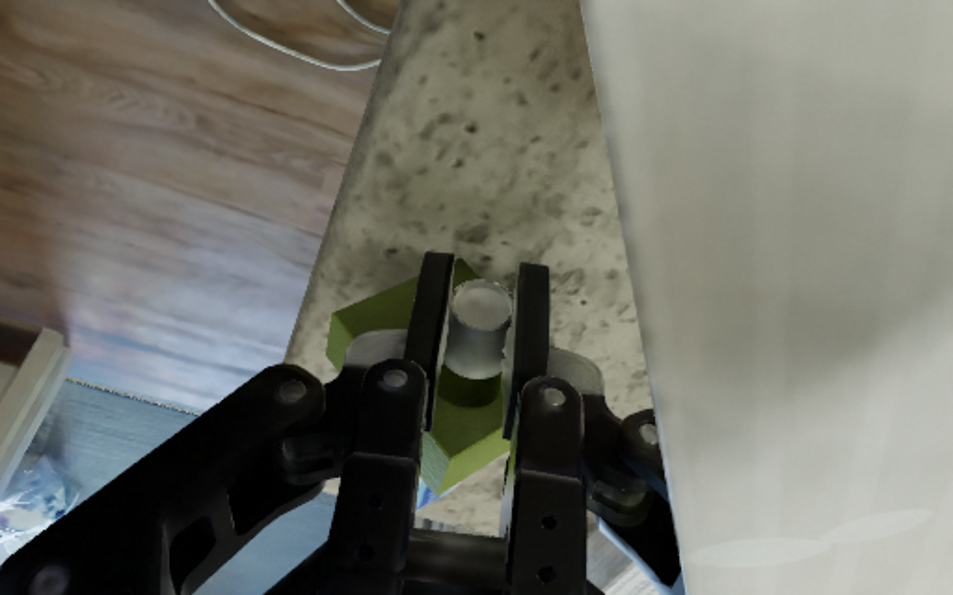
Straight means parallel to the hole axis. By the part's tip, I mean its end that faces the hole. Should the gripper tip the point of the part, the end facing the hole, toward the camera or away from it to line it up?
Toward the camera
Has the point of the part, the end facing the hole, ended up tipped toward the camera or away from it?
Away from it
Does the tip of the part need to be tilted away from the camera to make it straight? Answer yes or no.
no
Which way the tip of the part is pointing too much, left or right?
It points too much to the right.
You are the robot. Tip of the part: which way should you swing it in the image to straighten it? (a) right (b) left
b
